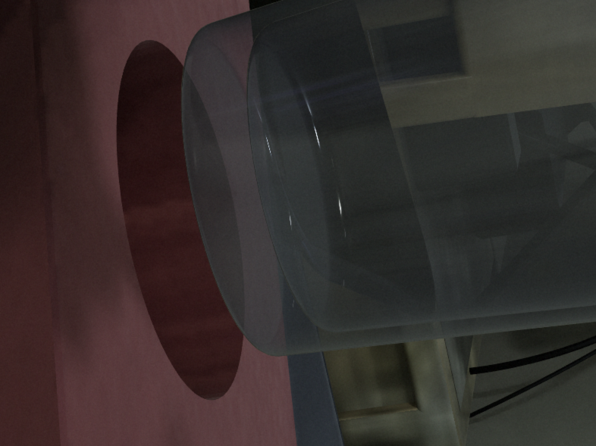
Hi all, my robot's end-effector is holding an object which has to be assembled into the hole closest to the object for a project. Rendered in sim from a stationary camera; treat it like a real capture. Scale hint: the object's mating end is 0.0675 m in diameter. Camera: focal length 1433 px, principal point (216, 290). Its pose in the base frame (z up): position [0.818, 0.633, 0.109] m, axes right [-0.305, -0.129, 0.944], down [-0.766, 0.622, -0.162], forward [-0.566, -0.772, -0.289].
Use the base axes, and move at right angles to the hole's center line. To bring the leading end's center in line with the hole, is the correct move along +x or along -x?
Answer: +x
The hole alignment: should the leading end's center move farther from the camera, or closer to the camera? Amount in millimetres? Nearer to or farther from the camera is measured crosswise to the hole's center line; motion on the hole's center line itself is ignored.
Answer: 6.6 mm closer
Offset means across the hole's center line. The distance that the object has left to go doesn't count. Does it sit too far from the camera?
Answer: Yes.
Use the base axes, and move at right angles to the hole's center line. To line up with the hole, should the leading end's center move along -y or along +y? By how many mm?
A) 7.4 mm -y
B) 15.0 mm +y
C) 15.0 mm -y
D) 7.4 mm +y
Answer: D
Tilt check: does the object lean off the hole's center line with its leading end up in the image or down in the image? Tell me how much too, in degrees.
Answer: 1° down
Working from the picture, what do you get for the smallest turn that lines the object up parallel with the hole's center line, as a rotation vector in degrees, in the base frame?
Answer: [-1, -1, 0]
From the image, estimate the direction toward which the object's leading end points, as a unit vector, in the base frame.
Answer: [-0.01, 0.01, -1.00]
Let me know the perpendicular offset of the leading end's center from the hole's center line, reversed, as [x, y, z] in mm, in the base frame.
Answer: [0.8, 7.4, 0.0]
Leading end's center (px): (237, 192)
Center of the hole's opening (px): (187, 220)
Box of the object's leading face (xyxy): [176, 28, 287, 356]
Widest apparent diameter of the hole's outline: 363 px
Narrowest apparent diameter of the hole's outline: 110 px
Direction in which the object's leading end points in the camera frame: [-0.94, 0.18, 0.29]
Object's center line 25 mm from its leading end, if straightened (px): (364, 168)
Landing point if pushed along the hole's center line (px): (194, 200)
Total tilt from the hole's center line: 1°
